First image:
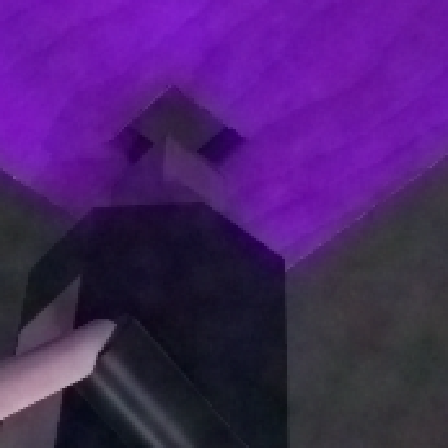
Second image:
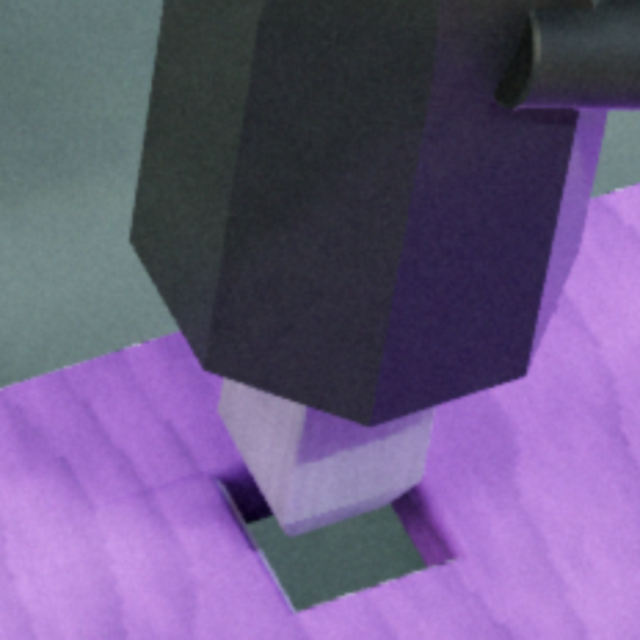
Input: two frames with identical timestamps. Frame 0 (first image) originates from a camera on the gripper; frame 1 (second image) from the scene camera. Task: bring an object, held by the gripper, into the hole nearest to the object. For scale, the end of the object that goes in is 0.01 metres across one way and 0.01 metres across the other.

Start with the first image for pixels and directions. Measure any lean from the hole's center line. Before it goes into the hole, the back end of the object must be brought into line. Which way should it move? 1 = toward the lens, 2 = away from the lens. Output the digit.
2

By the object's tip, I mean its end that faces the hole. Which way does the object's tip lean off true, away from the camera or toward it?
Away

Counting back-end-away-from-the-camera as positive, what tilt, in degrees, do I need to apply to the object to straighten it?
4 degrees

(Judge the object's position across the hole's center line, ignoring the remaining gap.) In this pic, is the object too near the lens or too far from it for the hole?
Too far
